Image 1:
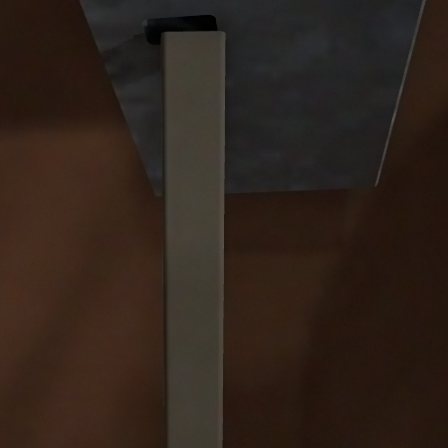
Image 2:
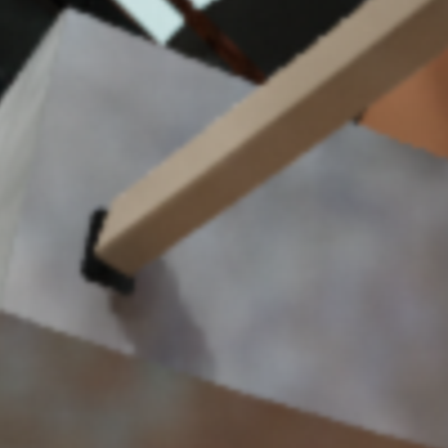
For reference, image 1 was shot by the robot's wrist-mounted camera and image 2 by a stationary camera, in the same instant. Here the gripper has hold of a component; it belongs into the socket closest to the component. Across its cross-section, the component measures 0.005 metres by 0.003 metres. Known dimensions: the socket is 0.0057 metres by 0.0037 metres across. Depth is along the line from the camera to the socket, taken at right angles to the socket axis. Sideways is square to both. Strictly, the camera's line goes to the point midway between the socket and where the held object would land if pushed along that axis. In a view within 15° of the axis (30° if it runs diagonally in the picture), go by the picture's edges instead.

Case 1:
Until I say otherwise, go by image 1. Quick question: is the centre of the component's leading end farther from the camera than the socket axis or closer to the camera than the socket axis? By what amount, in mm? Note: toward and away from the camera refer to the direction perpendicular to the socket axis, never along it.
0.2 mm farther
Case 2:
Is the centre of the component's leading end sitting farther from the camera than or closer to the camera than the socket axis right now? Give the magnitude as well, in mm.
0.2 mm farther
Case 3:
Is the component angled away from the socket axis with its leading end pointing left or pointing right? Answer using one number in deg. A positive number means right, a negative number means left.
-1
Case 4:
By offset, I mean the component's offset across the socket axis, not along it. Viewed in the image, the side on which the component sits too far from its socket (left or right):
Right
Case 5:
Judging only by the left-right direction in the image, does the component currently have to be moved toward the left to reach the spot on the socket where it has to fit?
Yes
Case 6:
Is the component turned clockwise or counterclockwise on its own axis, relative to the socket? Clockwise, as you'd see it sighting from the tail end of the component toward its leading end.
Clockwise
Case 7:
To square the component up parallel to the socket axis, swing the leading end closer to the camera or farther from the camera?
Farther
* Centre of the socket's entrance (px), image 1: (180, 30)
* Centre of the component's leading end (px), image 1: (192, 39)
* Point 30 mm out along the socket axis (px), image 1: (175, 419)
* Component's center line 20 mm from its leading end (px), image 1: (192, 307)
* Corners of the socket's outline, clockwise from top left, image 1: (141, 19), (215, 14), (218, 40), (148, 45)
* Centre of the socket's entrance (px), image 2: (112, 250)
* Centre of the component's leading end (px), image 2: (122, 237)
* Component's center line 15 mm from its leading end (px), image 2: (261, 135)
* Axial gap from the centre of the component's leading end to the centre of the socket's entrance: 0.5 mm
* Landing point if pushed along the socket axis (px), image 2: (119, 240)
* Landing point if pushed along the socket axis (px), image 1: (192, 31)
